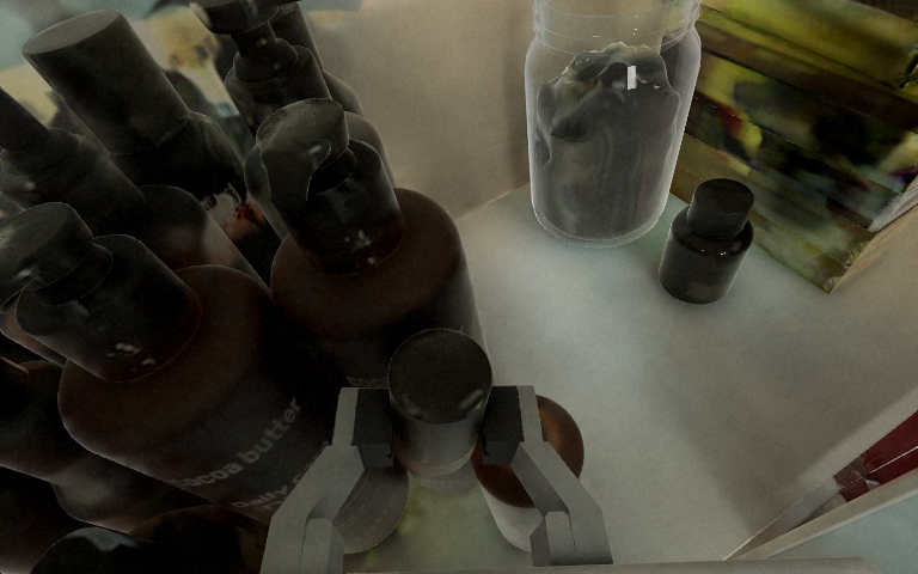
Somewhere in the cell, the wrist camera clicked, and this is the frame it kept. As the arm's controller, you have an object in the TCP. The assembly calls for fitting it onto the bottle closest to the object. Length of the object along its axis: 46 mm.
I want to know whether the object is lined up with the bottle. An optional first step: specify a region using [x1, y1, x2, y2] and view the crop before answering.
[260, 164, 670, 574]
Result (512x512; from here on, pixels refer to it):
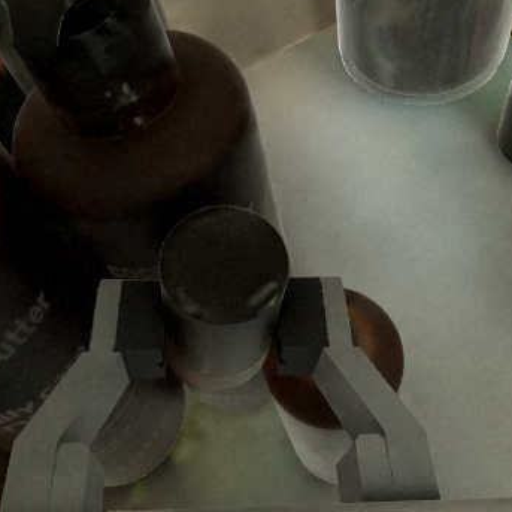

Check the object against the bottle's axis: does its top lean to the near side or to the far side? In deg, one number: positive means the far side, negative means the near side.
-5

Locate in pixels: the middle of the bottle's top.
[328, 343]

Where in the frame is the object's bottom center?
[218, 337]

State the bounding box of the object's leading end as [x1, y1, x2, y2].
[167, 290, 269, 390]

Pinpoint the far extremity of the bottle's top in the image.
[311, 302]

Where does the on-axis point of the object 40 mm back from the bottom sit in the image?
[223, 272]

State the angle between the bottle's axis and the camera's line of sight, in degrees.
20 degrees

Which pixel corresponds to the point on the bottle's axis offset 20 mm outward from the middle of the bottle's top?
[324, 316]

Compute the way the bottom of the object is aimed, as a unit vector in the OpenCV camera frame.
[-0.07, 0.60, 0.79]

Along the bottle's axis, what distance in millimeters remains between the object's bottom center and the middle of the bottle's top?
19.1 mm

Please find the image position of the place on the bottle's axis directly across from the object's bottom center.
[324, 318]

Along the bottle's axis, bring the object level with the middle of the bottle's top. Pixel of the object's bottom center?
[231, 361]
